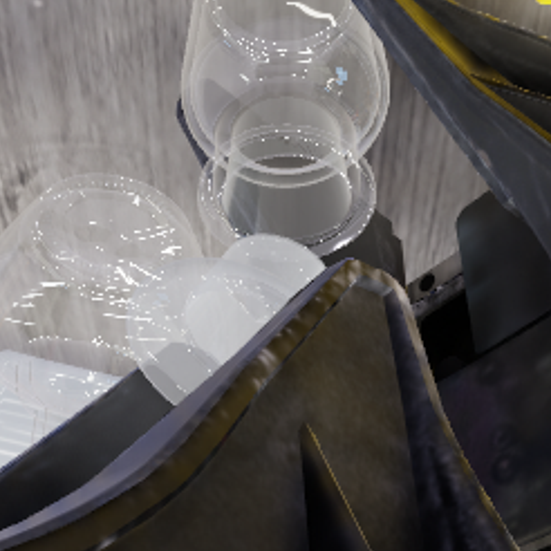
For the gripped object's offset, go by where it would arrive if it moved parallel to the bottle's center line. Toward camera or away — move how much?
8 mm toward the camera.
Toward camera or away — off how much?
8 mm away from the camera.
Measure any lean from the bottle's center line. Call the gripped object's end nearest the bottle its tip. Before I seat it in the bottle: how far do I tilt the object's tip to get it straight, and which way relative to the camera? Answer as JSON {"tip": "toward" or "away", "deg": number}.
{"tip": "toward", "deg": 11}
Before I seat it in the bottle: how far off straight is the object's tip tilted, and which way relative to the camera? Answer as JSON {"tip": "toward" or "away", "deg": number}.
{"tip": "away", "deg": 11}
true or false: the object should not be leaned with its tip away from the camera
true
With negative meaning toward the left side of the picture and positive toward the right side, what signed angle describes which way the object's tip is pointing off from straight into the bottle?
+20°
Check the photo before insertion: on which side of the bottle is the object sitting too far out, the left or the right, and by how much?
The left, 2 mm
